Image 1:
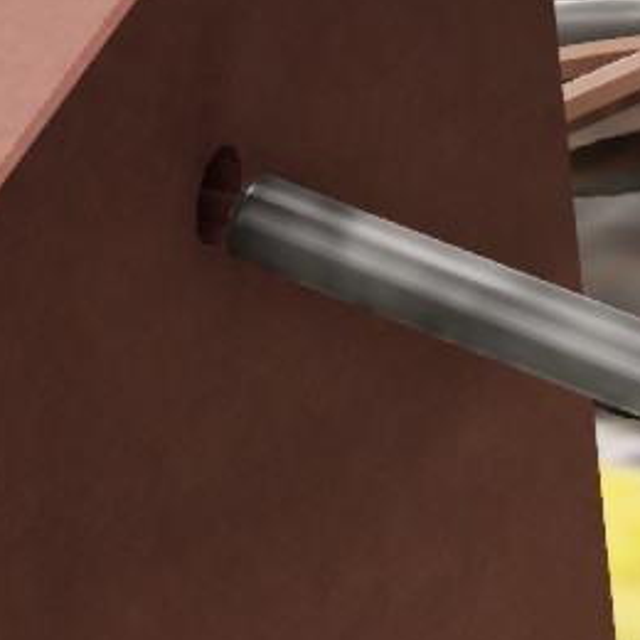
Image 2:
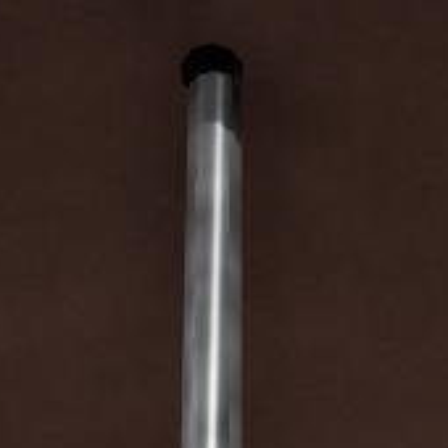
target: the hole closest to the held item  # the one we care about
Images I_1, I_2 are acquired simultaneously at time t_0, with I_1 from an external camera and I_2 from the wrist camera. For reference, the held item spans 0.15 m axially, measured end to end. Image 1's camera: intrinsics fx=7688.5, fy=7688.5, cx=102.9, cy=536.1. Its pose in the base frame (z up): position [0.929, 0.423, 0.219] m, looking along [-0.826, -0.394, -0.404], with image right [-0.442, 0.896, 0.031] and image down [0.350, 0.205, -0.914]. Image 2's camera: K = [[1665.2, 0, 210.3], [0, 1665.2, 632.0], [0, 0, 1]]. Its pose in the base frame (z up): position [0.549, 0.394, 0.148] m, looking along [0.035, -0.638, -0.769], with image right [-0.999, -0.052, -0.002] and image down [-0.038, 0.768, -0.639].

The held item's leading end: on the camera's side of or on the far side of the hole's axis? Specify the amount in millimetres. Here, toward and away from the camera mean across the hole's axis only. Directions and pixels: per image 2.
0.8 mm to the far side
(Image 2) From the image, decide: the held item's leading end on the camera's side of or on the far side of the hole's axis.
Far side
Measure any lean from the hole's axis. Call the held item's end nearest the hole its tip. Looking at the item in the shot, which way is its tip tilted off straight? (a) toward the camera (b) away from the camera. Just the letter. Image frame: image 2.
a
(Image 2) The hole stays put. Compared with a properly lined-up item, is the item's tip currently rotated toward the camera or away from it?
The tip is rotated 11° toward the camera.
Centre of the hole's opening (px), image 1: x=219, y=196
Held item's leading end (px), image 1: x=240, y=212
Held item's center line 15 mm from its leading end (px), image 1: x=478, y=304
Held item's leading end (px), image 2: x=215, y=88
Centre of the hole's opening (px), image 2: x=212, y=73
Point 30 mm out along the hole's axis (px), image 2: x=193, y=272
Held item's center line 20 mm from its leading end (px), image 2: x=213, y=250
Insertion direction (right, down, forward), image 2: [0.05, -0.77, 0.64]
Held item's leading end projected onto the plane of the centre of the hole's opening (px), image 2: x=215, y=81
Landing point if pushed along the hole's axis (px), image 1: x=220, y=208
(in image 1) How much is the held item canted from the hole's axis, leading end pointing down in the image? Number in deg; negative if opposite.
-9
